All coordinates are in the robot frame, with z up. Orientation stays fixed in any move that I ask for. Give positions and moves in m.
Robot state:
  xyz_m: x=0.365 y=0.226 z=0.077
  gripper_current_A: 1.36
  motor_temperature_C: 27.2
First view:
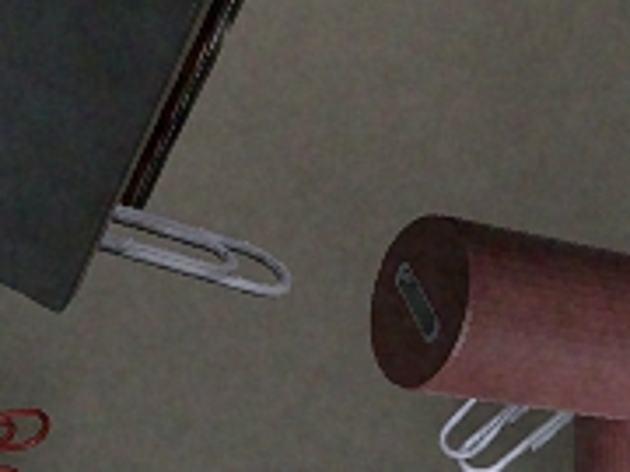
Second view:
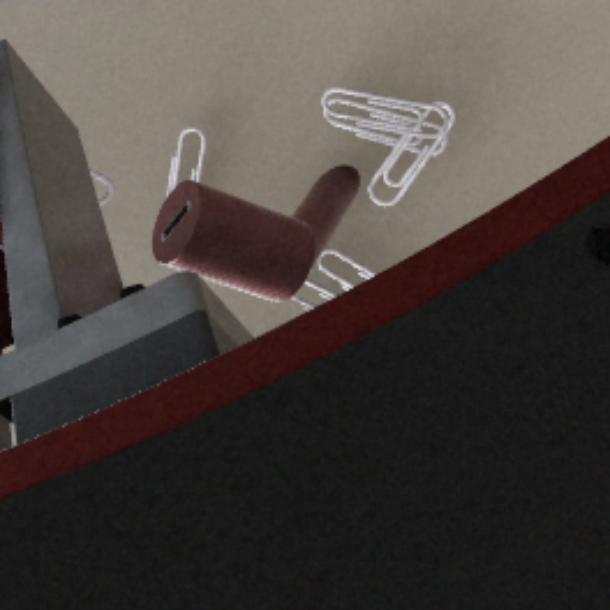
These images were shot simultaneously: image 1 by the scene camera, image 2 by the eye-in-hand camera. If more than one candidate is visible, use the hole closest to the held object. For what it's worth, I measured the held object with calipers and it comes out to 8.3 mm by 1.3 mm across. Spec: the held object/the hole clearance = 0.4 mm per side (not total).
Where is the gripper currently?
x=0.365 y=0.226 z=0.077
